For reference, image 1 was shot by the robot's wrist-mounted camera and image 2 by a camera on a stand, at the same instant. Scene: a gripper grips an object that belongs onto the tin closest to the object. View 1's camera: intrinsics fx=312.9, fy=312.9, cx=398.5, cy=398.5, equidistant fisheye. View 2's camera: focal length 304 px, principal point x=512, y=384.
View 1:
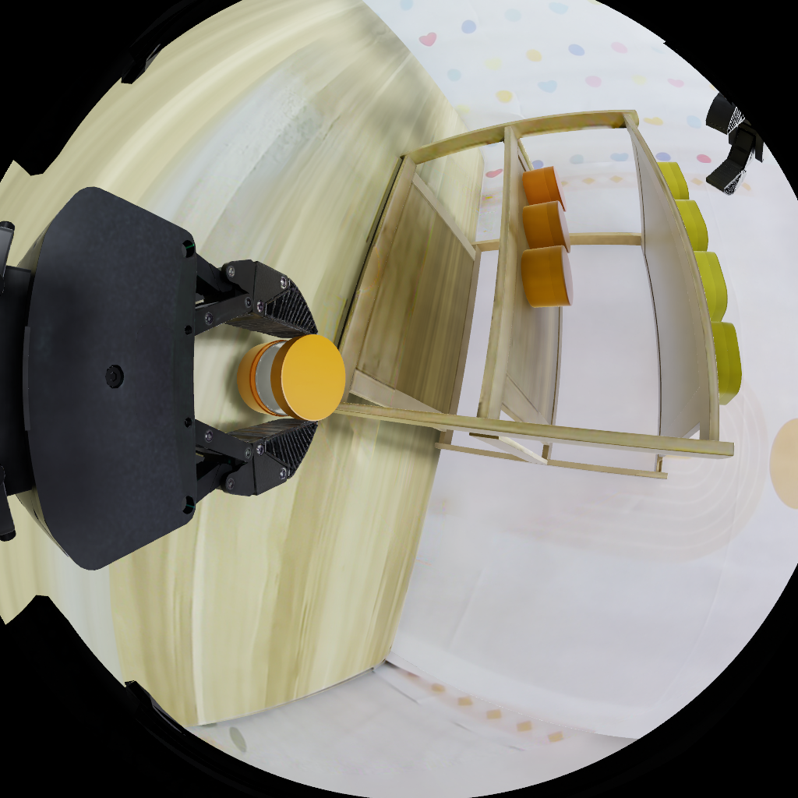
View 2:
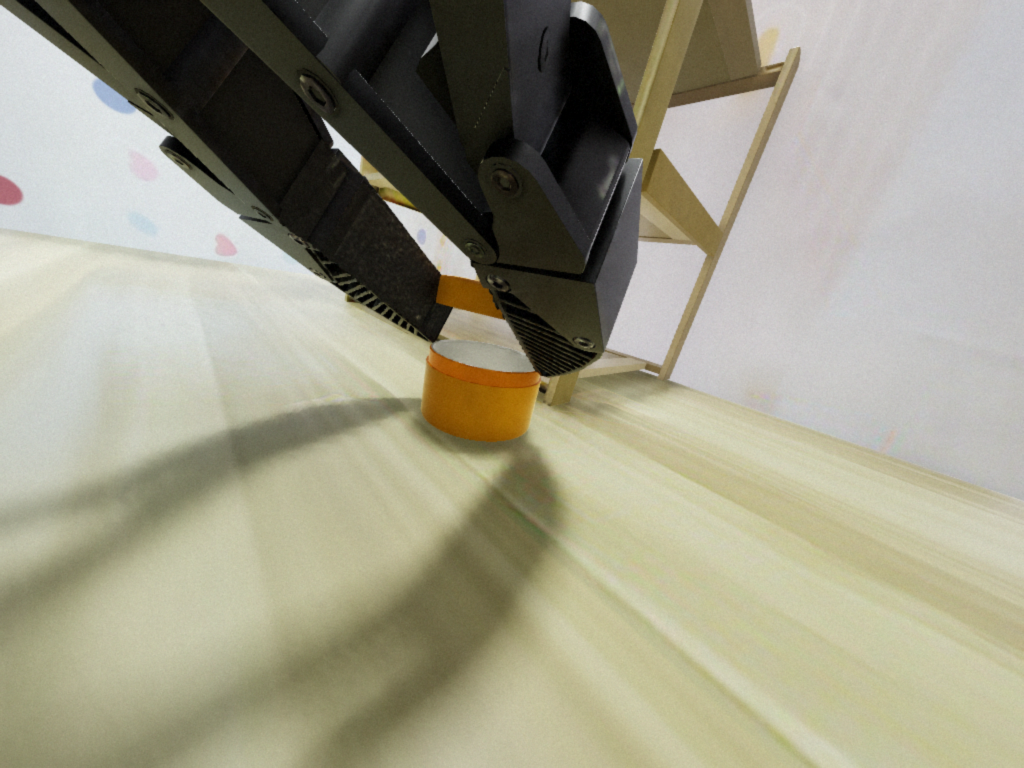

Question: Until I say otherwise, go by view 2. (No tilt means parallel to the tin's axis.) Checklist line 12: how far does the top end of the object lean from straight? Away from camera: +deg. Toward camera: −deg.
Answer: 5.3°
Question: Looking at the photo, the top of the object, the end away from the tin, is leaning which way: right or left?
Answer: right
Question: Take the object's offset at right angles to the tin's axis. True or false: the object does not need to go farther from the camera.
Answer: True
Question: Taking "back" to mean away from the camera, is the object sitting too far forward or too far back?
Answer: too far back
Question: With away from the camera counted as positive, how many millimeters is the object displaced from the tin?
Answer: 2.0 mm
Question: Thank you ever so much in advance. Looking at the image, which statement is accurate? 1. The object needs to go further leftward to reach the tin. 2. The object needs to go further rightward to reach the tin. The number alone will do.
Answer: 1
